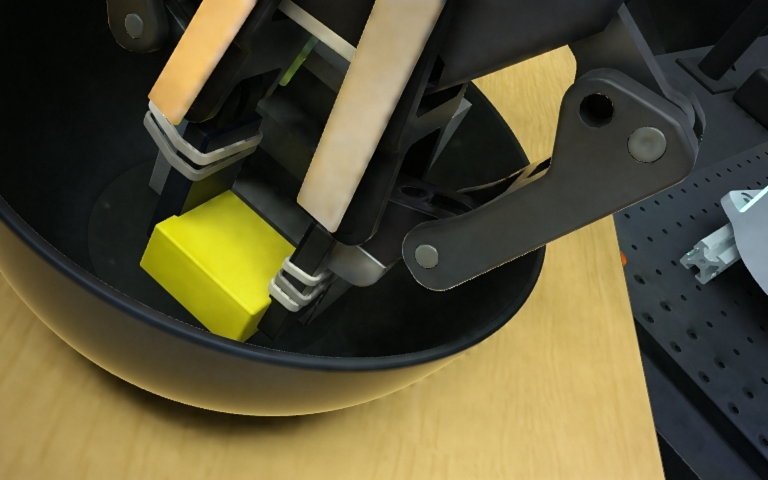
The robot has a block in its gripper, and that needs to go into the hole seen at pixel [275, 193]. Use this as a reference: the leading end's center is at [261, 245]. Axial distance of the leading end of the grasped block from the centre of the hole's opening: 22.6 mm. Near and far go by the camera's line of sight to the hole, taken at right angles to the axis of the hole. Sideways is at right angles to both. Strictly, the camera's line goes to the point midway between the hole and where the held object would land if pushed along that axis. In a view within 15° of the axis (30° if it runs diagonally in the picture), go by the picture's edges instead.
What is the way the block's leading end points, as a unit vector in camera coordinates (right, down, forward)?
[0.47, -0.37, 0.80]
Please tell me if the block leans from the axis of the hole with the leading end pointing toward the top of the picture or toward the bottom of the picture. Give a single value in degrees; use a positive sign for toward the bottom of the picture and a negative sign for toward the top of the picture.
1.9
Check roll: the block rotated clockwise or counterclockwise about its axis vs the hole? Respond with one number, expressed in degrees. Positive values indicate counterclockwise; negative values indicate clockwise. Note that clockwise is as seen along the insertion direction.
-0.4
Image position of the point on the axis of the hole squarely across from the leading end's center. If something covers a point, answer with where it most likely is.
[224, 223]
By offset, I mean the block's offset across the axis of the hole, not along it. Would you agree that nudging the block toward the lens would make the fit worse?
Yes
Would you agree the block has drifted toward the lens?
Yes
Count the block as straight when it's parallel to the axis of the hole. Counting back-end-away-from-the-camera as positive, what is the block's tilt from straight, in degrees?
-5.0 degrees
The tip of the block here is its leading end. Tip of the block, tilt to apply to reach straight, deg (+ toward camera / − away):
5.0°
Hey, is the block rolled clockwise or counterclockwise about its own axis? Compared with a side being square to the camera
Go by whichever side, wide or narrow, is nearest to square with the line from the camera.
Counterclockwise
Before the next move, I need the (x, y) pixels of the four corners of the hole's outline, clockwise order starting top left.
[240, 129], [334, 210], [309, 254], [221, 176]
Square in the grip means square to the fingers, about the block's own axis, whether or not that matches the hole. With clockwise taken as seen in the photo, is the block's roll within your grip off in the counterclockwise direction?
No
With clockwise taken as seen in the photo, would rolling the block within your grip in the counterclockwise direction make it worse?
No
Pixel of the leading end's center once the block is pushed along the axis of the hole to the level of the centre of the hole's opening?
[310, 212]
